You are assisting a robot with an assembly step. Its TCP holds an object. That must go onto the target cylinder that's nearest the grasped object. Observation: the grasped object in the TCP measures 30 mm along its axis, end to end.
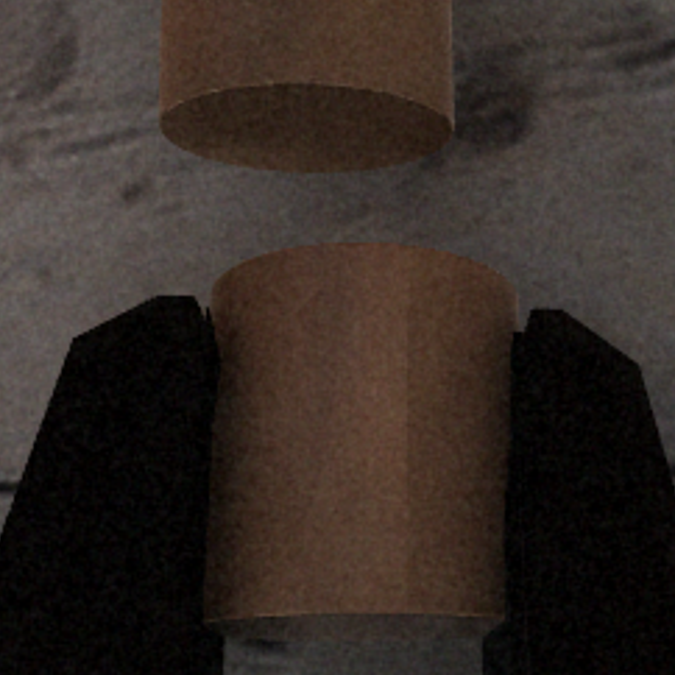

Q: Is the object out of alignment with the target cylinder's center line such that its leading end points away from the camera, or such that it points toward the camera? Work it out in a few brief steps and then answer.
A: If it were straight, the object would be seen about 80° from end-on
It's seen about 70° from end-on
Its back end leans 80 - 70 = 10° toward the camera, so its leading end points away from the camera
=> Away
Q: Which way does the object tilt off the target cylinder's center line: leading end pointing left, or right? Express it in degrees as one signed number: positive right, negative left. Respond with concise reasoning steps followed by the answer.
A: Leading end at (366, 299)
30 mm back along its center line: (360, 626)
If it were straight, that would be at (364, 625)
The difference has a component of 5.5 px left
At about 11.36 px/mm, that's 5.5 / 11.36 = 0.5 mm
Its back end leans asin(0.5 / 30) = 1° that way, so its leading end points right
=> 1
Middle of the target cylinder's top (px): (308, 135)
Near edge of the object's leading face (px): (371, 240)
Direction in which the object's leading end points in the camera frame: [-0.02, -0.94, 0.33]
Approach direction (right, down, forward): [-0.01, -0.99, 0.16]
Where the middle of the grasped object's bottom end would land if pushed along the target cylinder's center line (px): (366, 129)
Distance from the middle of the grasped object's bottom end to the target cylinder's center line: 6.1 mm
